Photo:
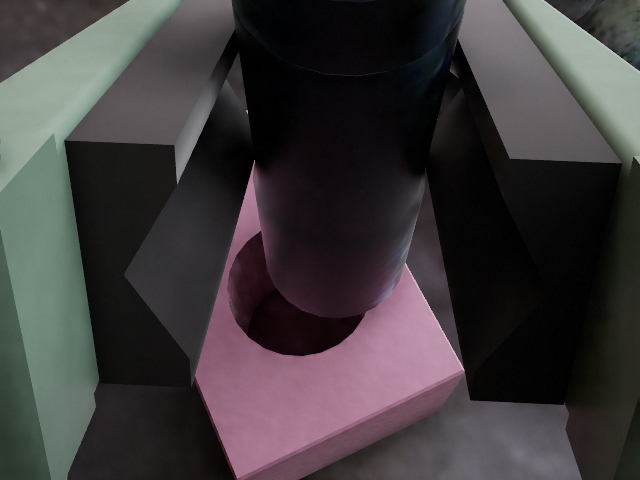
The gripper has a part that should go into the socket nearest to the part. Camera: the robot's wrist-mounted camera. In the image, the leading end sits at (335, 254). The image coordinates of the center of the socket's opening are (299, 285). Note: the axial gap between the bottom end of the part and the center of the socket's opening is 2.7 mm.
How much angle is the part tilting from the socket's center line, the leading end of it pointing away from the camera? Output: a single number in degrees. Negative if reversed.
-2
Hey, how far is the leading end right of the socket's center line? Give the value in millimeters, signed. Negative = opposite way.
+6
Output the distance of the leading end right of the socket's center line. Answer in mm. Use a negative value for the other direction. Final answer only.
+6
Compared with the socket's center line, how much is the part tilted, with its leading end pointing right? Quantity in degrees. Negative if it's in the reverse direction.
-1
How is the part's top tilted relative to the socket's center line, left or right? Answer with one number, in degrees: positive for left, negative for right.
-1
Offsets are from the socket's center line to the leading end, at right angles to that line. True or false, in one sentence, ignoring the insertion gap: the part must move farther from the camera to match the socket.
False, it must not move farther from the camera.
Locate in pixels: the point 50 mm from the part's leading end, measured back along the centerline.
(344, 74)
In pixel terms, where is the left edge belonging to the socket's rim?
(227, 290)
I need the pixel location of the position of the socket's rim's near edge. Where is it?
(303, 356)
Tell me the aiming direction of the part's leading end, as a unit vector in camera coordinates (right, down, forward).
[0.00, 0.42, 0.91]
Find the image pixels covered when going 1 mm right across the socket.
5.9
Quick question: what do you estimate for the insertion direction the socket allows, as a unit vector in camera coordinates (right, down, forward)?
[0.02, 0.38, 0.92]
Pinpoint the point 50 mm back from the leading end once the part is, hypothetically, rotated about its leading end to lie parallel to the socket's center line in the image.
(334, 88)
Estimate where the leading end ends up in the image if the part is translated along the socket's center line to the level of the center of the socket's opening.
(335, 260)
